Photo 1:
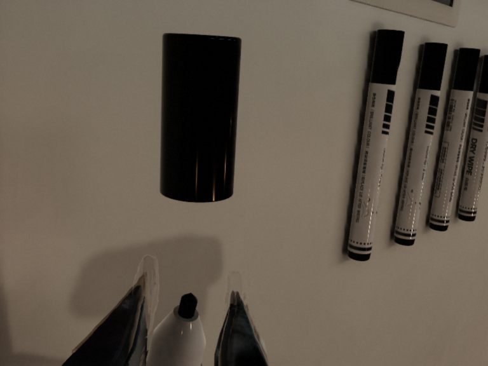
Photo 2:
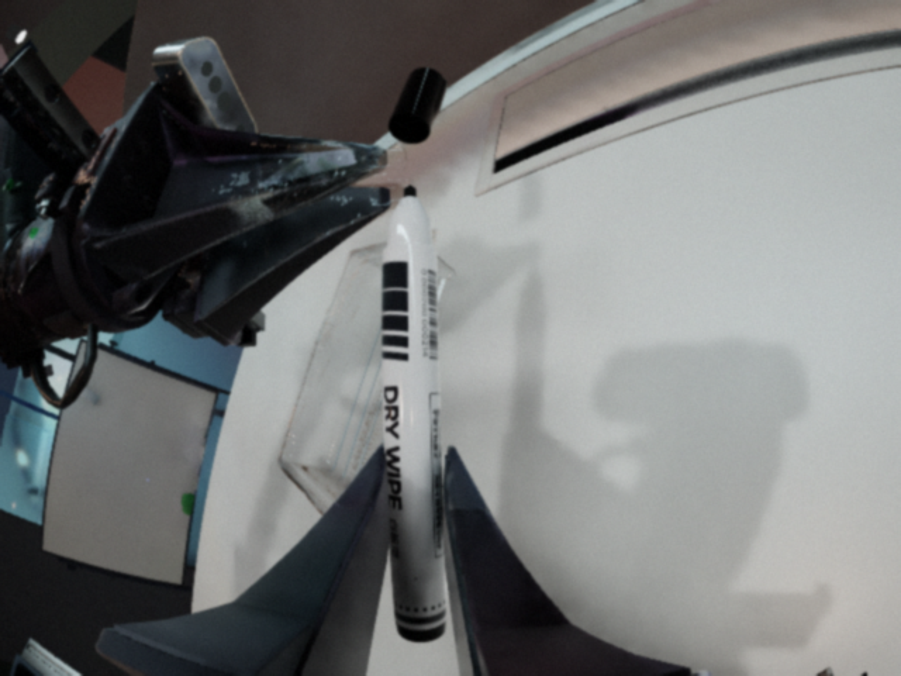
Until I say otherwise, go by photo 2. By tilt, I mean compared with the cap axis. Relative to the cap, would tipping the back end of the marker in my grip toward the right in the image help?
No
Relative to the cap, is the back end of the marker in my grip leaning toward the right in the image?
Yes
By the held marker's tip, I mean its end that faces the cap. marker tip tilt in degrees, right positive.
-13.3
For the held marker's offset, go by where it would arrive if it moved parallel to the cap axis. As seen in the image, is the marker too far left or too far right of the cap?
Too far right
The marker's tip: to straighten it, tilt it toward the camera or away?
Away, by 7.2°.
